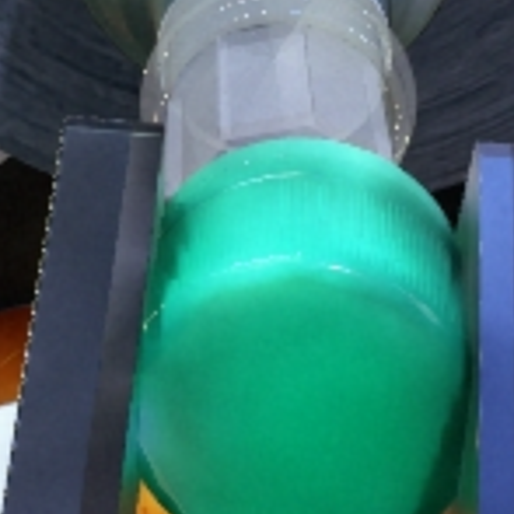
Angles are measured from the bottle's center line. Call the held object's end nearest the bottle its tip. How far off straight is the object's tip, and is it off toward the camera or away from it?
6°, away from the camera

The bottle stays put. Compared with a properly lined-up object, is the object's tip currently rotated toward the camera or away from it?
The tip is rotated 6° away from the camera.

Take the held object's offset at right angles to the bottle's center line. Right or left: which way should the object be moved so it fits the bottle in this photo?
left

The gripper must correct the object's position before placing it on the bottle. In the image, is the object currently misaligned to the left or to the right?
To the right

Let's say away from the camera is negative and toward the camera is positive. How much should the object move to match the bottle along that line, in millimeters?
-2 mm

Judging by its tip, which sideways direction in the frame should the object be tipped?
Left
